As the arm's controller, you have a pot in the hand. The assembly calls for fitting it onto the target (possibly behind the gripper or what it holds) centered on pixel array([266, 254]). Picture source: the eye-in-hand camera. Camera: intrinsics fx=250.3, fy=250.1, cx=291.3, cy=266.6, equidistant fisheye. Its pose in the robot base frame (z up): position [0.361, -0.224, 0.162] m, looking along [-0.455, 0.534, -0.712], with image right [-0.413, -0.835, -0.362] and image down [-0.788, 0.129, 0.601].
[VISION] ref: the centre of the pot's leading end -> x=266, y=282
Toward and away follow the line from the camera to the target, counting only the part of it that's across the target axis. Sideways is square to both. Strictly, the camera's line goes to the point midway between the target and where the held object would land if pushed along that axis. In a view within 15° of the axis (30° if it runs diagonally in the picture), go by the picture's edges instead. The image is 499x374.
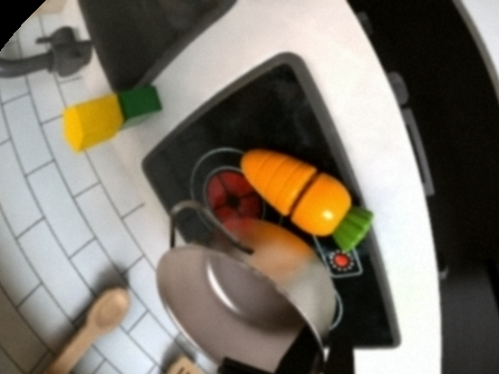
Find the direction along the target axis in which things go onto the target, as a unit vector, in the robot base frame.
[0.00, 0.00, -1.00]
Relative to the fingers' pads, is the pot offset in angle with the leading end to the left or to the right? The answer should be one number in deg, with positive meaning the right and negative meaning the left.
5
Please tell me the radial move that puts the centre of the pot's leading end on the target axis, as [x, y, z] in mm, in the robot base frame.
[1.7, 20.8, 0.0]
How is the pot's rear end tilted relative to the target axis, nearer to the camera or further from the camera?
Nearer
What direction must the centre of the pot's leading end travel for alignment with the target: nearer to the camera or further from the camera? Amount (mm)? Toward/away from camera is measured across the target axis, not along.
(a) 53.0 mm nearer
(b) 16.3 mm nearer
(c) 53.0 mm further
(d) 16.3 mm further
d
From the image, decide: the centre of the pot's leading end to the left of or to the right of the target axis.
Right
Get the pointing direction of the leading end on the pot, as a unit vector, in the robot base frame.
[-0.07, 0.01, -1.00]
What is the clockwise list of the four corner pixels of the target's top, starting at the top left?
x=144, y=165, x=287, y=59, x=394, y=345, x=261, y=343
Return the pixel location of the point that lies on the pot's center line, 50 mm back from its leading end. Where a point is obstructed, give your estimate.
x=230, y=330
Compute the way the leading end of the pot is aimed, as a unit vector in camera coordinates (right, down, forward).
[0.38, -0.55, 0.74]
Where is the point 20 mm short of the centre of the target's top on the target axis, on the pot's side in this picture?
x=256, y=268
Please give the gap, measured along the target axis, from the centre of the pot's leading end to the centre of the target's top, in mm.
40.2 mm
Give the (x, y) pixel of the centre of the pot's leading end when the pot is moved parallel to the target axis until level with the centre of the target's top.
x=286, y=252
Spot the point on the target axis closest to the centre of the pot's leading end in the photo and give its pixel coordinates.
x=245, y=283
